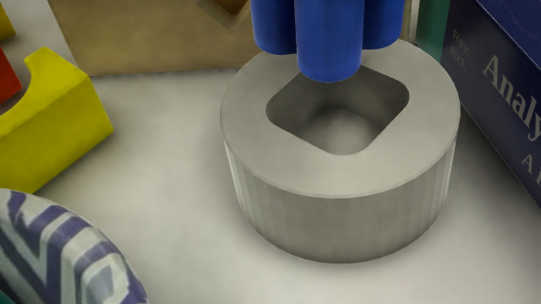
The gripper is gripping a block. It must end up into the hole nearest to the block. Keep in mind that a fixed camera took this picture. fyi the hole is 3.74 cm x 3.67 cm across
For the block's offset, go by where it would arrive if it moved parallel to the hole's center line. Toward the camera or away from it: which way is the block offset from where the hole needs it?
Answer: Away
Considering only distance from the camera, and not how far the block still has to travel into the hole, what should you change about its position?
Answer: Move it closer to the camera
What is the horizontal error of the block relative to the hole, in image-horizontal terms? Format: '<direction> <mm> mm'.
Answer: left 2.1 mm
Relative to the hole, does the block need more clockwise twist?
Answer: No.
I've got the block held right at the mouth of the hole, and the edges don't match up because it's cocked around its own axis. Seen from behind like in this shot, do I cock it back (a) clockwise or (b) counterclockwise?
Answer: b
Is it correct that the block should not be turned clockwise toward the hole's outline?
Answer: Yes
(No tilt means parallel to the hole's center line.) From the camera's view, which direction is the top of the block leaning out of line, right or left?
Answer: Right
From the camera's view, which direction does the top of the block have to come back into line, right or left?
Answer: Left
